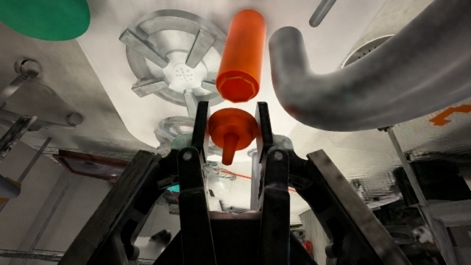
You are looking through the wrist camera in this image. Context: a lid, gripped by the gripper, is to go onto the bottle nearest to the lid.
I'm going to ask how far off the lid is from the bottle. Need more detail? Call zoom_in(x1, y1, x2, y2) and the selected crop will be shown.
zoom_in(160, 40, 310, 190)
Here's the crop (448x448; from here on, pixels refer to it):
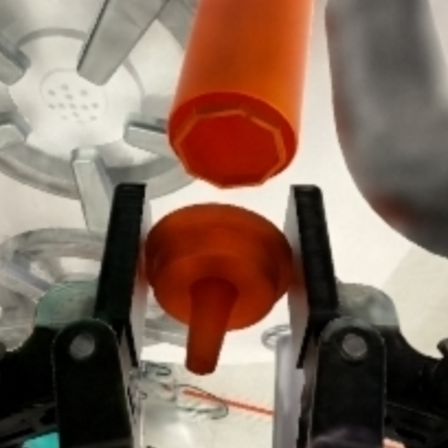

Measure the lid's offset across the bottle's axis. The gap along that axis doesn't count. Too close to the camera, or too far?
Too far.

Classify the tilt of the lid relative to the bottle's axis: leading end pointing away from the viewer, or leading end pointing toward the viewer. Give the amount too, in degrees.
away, 10°

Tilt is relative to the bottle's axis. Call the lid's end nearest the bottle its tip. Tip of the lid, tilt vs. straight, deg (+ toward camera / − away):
-10°

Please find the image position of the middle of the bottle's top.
(229,153)

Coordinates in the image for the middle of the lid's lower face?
(218,257)

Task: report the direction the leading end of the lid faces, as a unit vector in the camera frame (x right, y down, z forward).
[0.05, -0.73, 0.68]

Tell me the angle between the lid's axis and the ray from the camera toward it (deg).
45°

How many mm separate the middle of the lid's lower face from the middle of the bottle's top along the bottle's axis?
31.5 mm

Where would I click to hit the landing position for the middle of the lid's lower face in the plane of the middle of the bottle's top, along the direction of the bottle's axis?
(228,160)

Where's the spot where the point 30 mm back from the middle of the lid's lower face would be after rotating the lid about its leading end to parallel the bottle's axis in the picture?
(206,375)

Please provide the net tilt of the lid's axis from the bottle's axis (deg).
10°
